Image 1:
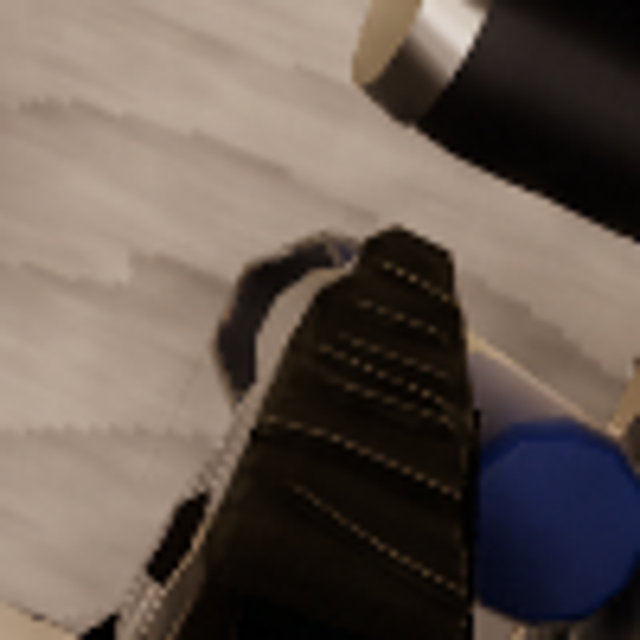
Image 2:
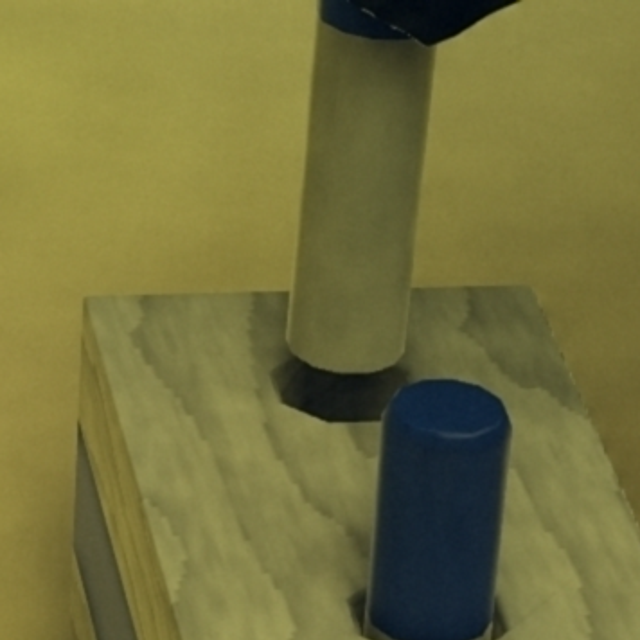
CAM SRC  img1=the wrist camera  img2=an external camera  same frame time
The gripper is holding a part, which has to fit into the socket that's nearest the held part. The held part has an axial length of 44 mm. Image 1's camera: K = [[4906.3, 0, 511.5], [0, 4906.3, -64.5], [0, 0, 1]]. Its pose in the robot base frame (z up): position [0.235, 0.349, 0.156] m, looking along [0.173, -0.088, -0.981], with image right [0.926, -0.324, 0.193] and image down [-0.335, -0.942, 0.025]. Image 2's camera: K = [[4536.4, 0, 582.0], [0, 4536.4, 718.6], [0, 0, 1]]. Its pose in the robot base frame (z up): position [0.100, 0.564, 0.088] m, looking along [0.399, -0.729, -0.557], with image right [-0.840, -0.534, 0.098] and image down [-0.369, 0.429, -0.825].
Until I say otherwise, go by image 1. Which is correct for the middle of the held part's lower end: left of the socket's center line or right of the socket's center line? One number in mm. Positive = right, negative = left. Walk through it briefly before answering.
Leading end at x=343, y=354, socket at x=325, y=347
Gap along the axis ≈ 2.9 mm
Pushed straight in, it lands at x=333, y=347
Its miss has a component of 8.7 px right
Scale that way ≈ 19.83 px/mm
Offset = 8.7 / 19.83 = 0.4 mm
=> 0.4

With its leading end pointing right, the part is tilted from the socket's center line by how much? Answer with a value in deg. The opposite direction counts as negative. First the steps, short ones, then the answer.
Leading end at x=343, y=354
30 mm back along its center line: x=477, y=464
If it were straight, that would be at x=453, y=429
The difference has a component of 25.0 px right
At about 22.7 px/mm, that's 25.0 / 22.7 = 1.1 mm
Its rear end leans asin(1.1 / 30) = 2° that way, so its leading end points left
=> -2

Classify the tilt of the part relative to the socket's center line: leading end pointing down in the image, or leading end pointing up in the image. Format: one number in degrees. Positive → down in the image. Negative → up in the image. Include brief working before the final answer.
Leading end at x=343, y=354
30 mm back along its center line: x=477, y=464
If it were straight, that would be at x=453, y=429
The difference has a component of 35.9 px down in the image
At about 23.01 px/mm, that's 35.9 / 23.01 = 1.6 mm
Its rear end leans asin(1.6 / 30) = 3° that way, so its leading end points up in the image
=> -3
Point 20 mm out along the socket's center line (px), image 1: x=392, y=394
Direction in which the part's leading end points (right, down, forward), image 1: [-0.23, -0.08, 0.97]
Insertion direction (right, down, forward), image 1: [-0.19, -0.03, 0.98]
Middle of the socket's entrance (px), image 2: x=345, y=384
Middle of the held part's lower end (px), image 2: x=344, y=348
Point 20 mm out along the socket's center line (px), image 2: x=364, y=149
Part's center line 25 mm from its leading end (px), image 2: x=375, y=41
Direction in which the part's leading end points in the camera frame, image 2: [-0.12, 0.86, 0.50]
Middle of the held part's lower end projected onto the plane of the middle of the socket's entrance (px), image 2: x=342, y=382

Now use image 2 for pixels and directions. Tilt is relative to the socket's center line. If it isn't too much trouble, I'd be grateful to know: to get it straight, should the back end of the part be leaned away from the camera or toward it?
Toward
